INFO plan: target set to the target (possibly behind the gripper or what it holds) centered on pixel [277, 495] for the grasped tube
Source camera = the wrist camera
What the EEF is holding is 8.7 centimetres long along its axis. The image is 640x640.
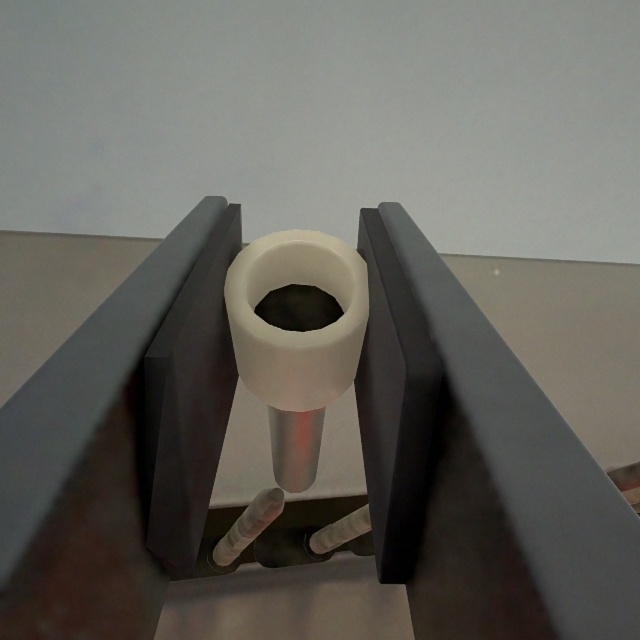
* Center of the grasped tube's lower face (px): (295, 471)
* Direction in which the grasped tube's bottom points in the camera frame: [-0.05, 0.55, 0.83]
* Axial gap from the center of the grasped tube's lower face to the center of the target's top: 5 mm
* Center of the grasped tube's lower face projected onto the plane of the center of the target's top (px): (291, 475)
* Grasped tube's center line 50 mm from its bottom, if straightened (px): (349, 409)

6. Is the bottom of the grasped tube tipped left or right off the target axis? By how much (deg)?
Right, 12 degrees

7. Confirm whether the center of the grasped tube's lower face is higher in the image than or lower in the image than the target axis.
Higher

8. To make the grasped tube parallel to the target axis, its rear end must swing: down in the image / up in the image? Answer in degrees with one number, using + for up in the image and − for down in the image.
-3
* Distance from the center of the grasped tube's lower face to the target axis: 7 mm
